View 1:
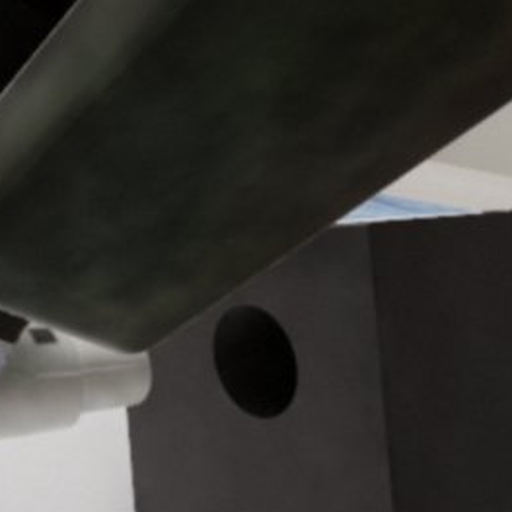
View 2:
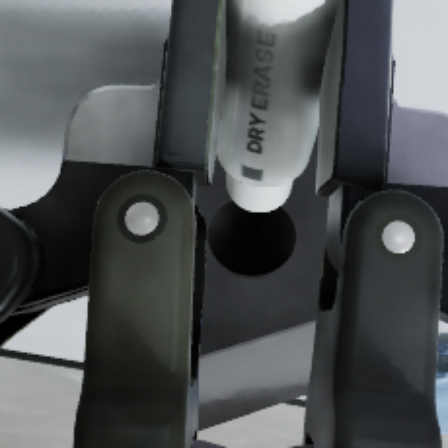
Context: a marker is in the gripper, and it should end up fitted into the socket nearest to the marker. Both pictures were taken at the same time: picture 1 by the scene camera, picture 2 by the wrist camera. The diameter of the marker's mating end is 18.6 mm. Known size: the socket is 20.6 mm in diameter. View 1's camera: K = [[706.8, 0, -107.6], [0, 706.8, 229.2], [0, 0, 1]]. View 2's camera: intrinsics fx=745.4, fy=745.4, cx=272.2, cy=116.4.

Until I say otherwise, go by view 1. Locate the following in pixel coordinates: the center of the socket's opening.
x=252, y=360

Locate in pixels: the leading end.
x=131, y=365

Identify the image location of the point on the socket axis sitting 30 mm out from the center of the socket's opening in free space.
x=106, y=379

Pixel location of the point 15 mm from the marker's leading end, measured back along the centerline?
x=52, y=374

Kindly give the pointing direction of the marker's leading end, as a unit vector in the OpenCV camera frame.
[0.97, -0.05, 0.24]

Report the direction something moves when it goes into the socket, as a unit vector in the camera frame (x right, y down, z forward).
[0.97, -0.06, 0.25]

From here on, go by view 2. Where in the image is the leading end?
x=258, y=186

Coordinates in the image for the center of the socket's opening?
x=252, y=235

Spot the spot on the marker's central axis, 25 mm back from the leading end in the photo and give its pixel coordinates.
x=267, y=113

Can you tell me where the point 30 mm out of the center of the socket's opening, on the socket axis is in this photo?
x=258, y=165

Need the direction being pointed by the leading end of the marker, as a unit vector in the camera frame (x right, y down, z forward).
[-0.08, 0.59, 0.80]

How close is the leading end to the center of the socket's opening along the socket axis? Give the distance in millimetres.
25.1 mm

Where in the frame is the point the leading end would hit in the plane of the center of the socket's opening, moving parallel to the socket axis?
x=253, y=242

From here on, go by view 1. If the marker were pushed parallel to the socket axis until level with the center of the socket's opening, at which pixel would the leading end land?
x=252, y=350

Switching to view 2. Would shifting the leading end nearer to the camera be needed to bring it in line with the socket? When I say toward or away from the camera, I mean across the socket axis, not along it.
No

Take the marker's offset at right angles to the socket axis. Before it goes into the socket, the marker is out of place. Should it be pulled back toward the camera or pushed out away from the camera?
Pushed out

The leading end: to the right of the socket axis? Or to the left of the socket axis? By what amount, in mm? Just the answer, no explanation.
0.5 mm right

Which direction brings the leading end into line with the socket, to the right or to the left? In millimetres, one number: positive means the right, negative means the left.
-0.5

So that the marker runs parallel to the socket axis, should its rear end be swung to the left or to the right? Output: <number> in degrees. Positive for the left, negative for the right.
+1

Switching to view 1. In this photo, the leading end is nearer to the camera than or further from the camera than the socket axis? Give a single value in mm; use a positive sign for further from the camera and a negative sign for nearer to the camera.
-0.7
